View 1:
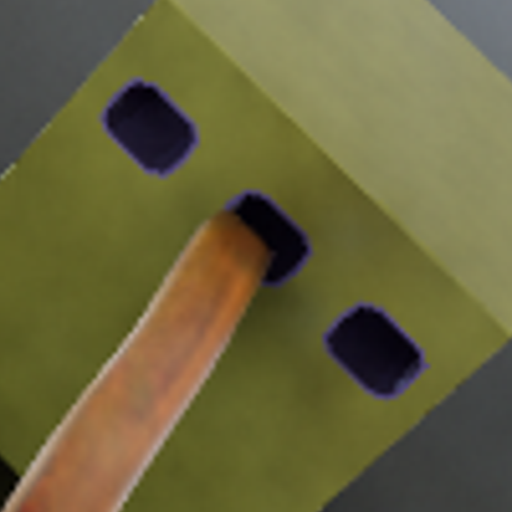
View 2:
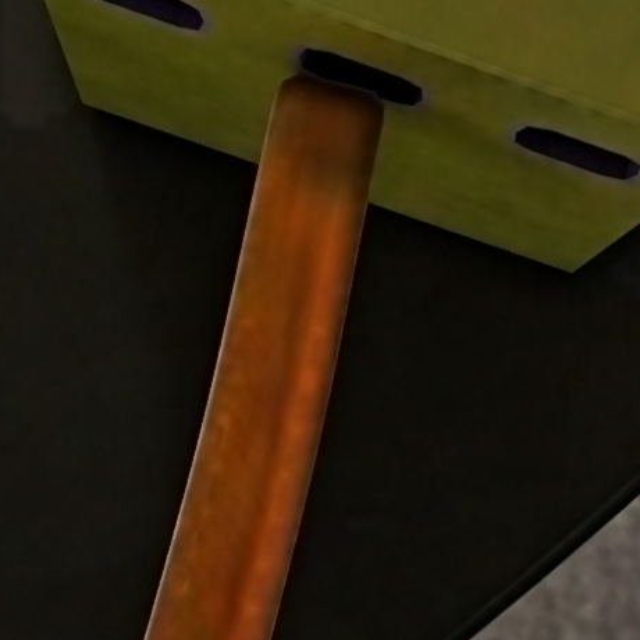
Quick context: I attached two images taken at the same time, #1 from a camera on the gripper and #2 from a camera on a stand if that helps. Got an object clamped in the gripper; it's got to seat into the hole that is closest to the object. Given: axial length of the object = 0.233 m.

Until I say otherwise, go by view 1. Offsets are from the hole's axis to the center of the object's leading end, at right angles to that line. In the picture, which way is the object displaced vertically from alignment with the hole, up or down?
Down
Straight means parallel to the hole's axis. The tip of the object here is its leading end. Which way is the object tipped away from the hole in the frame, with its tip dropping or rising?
rising
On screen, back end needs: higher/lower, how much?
Higher, 2°
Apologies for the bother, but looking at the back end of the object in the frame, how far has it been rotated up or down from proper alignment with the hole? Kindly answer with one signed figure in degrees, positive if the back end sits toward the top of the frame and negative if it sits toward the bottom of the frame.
-2°
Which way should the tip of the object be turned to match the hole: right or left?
Right
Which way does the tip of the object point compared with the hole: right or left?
Left
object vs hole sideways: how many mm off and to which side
3 mm, left
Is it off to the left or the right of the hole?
left
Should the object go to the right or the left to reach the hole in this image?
The right
